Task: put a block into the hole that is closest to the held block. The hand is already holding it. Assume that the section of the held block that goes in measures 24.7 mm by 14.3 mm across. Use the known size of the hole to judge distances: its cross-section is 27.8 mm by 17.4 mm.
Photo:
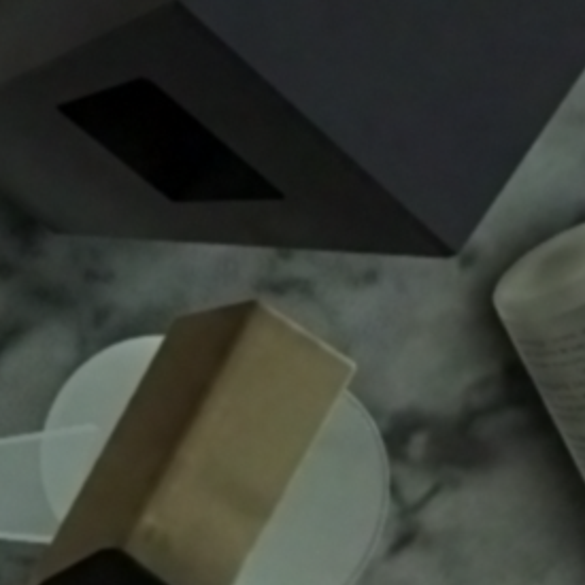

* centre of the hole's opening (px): [161, 148]
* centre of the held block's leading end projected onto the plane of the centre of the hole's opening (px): [297, 283]
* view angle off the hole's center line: 75 degrees
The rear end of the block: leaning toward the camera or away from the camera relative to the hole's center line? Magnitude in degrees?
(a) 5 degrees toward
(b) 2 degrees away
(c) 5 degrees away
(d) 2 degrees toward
a
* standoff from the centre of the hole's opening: 7 mm
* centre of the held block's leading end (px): [261, 336]
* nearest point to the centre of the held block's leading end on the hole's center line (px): [121, 211]
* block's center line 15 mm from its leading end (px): [198, 450]
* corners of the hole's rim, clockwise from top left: [53, 106], [145, 75], [289, 199], [172, 202]
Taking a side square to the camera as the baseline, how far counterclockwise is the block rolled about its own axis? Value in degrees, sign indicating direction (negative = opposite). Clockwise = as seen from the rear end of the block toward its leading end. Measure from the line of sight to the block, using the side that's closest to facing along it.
-20
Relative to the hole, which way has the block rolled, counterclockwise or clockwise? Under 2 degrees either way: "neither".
counterclockwise
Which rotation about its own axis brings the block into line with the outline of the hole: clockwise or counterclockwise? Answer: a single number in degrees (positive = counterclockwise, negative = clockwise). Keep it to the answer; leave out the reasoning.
-8
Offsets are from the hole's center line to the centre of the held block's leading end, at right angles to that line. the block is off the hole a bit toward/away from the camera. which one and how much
away, 15 mm
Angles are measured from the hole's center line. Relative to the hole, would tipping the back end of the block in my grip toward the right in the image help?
No
